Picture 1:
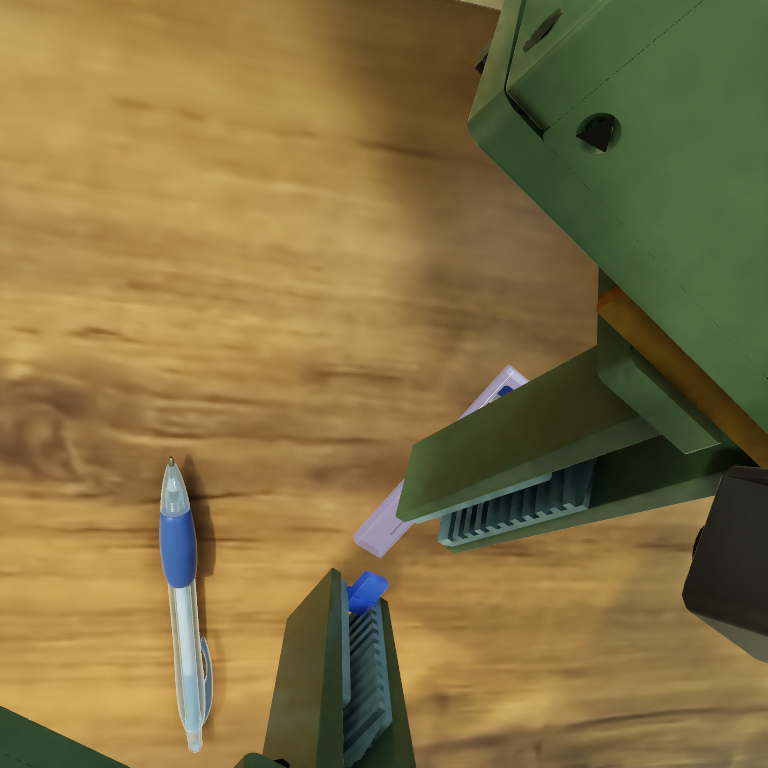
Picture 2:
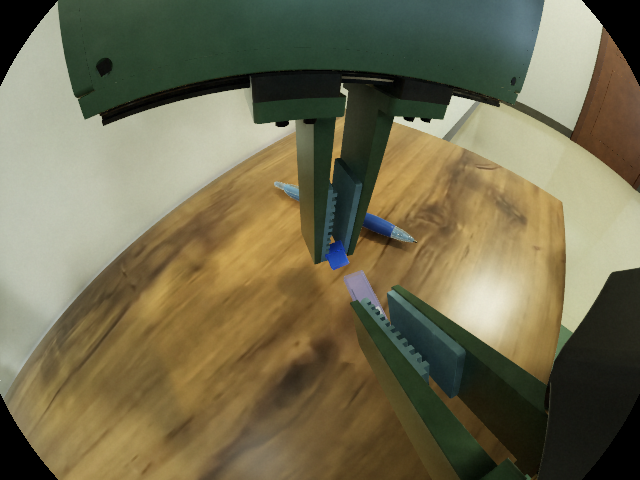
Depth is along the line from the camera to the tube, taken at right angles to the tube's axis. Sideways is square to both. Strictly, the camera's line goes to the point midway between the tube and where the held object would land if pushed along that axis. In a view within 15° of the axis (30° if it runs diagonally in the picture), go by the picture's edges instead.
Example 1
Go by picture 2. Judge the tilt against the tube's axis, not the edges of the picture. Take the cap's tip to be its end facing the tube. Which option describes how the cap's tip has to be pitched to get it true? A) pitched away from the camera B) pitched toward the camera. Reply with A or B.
B
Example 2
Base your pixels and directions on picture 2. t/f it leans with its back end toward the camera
true
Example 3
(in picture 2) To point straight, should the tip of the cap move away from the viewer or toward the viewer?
toward
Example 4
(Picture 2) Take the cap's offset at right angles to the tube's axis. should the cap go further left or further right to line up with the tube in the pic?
further right
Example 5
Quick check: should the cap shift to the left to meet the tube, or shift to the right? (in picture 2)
It should shift to the right.
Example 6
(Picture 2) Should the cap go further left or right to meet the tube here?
right
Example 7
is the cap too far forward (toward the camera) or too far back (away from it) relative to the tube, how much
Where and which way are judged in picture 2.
too far forward, 8 mm
